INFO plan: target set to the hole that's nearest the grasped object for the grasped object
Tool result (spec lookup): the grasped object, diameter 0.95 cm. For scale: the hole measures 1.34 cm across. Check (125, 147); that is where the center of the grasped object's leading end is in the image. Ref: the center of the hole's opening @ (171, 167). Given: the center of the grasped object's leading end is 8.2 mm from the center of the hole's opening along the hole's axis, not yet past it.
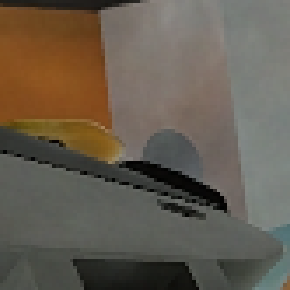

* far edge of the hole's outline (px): (142, 172)
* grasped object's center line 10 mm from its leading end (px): (86, 147)
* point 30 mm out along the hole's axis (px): (53, 191)
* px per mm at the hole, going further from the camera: 4.4
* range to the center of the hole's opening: 14.9 cm
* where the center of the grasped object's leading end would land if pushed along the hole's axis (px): (153, 142)
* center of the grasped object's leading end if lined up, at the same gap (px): (142, 173)
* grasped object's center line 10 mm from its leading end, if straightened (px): (86, 153)
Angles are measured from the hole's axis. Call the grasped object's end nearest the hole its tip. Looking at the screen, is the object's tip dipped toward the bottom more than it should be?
Yes
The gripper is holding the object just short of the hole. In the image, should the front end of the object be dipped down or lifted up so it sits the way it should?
up
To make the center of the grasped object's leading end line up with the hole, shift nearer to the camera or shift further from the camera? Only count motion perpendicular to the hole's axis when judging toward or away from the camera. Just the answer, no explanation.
nearer
